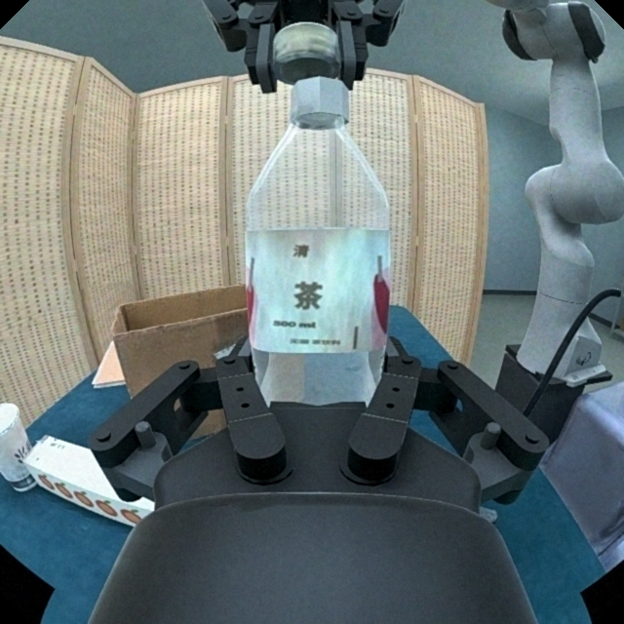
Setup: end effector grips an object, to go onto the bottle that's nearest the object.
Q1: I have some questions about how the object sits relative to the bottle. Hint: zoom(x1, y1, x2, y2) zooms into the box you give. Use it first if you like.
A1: zoom(230, 10, 390, 170)
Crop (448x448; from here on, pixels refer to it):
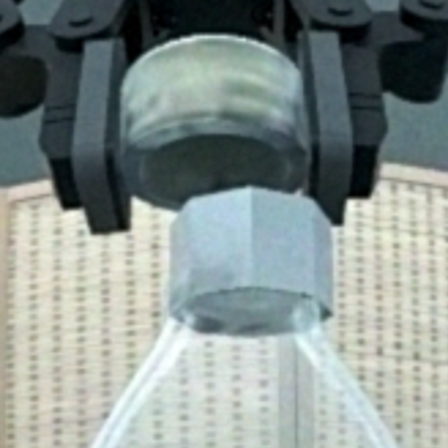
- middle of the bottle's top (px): (250, 222)
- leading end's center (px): (214, 172)
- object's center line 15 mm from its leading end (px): (212, 108)
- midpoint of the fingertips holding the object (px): (214, 170)
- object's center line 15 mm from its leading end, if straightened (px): (214, 106)
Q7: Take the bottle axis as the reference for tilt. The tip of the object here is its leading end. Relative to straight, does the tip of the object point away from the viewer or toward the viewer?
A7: toward
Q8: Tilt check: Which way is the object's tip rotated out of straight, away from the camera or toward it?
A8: The tip is rotated 3° toward the camera.
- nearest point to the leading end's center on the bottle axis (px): (249, 173)
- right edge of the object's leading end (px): (311, 172)
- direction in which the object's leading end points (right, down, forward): [0.03, 0.97, 0.25]
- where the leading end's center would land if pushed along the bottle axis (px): (215, 221)
